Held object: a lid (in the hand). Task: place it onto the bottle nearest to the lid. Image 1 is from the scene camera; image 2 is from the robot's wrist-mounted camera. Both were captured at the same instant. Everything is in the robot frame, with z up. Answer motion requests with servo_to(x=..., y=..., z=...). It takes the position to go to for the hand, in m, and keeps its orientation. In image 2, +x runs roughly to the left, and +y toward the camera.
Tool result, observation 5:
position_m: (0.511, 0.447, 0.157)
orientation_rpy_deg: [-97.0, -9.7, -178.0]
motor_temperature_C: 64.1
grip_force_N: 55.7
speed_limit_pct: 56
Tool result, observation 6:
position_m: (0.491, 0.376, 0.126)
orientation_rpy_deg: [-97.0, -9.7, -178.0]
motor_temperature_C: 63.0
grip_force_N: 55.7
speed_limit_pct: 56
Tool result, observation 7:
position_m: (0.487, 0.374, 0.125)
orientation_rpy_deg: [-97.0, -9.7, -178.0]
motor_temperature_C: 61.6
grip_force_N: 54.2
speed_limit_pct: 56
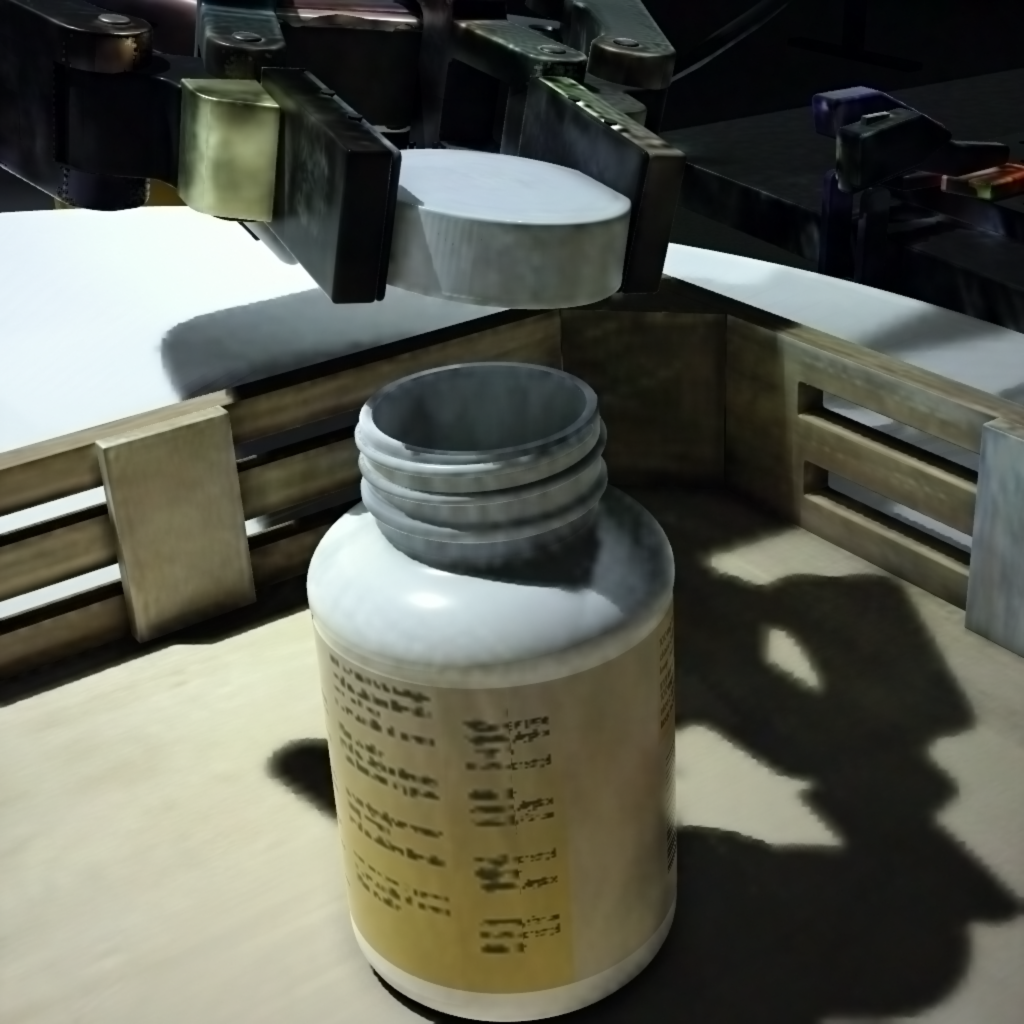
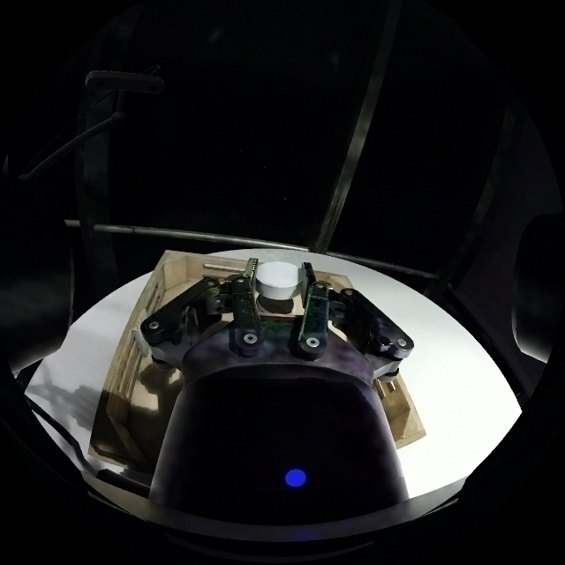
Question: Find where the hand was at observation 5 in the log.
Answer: (0.511, 0.447, 0.157)
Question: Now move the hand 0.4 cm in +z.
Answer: servo_to(x=0.487, y=0.374, z=0.129)
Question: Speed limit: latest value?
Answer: 56%
